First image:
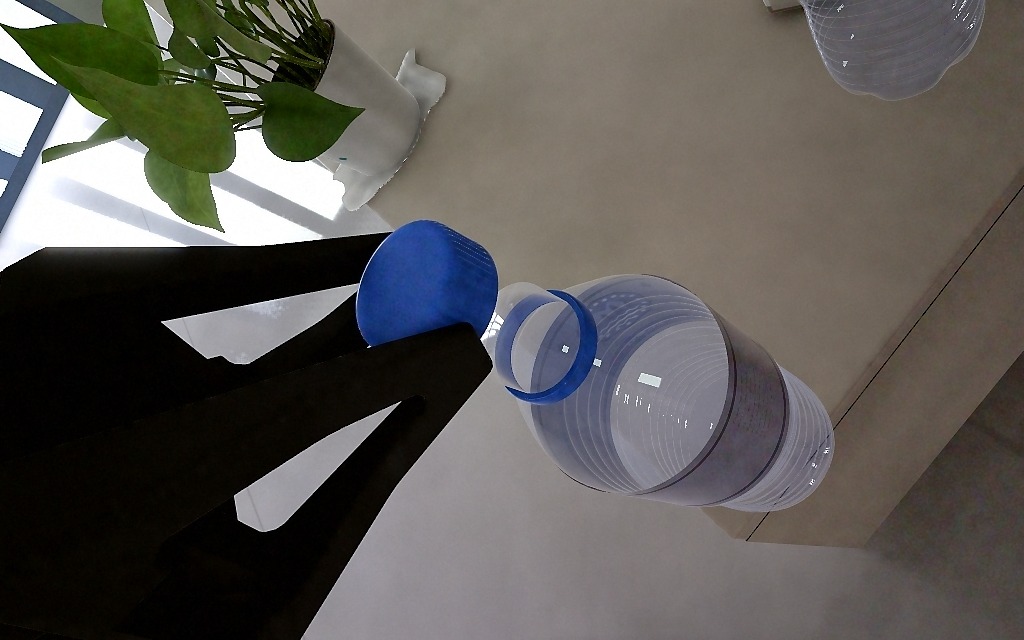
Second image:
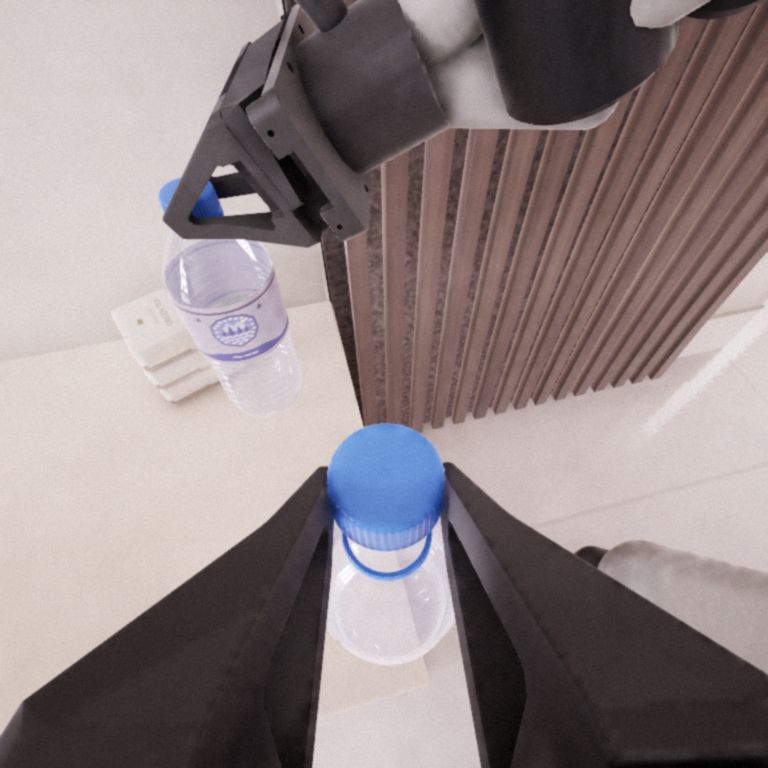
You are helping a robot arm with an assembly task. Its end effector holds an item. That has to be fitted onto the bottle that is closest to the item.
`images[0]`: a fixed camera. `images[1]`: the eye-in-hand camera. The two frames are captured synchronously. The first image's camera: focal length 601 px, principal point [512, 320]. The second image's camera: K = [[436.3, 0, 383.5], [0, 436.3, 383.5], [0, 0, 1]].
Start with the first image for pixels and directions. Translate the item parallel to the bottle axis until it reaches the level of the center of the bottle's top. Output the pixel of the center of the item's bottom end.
[511, 332]
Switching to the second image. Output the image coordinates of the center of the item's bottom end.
[386, 493]
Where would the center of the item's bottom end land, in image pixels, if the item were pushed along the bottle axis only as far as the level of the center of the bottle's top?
[387, 520]
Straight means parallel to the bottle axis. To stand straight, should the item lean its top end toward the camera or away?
toward
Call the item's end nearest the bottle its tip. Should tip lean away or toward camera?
away
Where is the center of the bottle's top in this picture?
[386, 519]
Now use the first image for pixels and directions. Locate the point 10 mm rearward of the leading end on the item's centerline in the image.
[411, 287]
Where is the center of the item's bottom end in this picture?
[445, 304]
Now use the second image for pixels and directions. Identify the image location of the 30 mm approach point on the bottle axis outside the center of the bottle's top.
[385, 482]
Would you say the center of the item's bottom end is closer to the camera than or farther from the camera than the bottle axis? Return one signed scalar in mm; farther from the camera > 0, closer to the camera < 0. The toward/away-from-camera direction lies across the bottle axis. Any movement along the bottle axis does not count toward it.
-0.1
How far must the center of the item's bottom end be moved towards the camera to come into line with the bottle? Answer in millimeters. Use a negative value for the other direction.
-0.1
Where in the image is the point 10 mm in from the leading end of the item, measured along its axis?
[385, 477]
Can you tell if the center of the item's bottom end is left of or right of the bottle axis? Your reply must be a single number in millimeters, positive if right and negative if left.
0.1
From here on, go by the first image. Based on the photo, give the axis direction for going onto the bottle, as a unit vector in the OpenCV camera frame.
[0.63, 0.29, 0.72]
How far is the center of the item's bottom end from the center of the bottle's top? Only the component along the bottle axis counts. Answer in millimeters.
22.6 mm
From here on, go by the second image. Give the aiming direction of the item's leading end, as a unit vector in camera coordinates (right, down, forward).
[0.02, 0.60, 0.80]
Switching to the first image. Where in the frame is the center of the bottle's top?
[511, 332]
